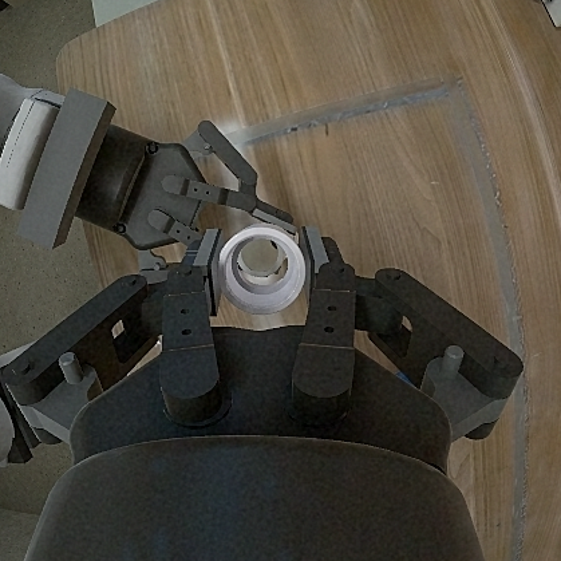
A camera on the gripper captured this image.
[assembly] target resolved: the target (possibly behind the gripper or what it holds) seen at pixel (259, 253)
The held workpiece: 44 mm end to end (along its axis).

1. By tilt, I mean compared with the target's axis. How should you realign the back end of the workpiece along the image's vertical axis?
Tilt it up
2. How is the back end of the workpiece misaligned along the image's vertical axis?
Tilted down
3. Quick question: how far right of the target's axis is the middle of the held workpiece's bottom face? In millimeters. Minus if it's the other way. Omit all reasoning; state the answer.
5.1
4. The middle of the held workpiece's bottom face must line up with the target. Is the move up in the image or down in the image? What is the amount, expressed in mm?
Up, 0.2 mm
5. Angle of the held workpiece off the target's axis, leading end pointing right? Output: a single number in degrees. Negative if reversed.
-5
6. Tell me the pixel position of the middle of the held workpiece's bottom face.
[263, 257]
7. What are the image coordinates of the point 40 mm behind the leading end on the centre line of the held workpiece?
[261, 270]
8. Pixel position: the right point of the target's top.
[283, 253]
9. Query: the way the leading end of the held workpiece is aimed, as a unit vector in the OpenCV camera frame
[0.04, -0.10, 0.99]
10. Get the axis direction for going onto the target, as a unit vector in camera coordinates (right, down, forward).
[0.13, -0.06, 0.99]
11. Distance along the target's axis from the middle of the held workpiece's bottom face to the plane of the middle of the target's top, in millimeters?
Unclear from nearly end-on: about 17 to 39 mm. A side view would settle it.
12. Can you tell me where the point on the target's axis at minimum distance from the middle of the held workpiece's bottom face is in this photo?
[253, 257]
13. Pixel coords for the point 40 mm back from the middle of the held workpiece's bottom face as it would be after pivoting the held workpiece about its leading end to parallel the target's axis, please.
[252, 266]
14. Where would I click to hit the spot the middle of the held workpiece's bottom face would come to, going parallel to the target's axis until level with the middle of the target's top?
[268, 253]
